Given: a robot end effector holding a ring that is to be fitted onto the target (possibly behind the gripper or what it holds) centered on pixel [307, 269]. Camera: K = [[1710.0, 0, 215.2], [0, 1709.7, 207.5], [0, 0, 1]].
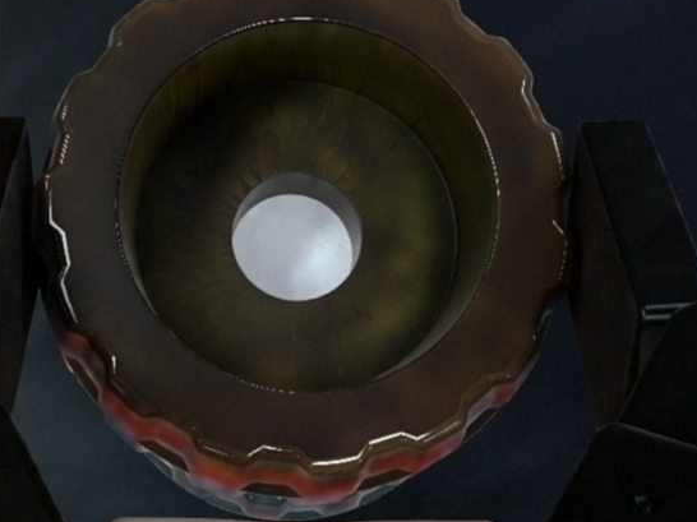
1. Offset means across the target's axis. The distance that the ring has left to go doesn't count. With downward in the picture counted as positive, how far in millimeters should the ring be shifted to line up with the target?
+1 mm
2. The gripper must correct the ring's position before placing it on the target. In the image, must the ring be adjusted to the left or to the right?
To the right
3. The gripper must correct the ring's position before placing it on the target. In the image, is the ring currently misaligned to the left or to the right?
To the left
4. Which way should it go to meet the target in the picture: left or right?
Right
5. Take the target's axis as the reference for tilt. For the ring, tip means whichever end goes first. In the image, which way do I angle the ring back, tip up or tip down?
Tip up
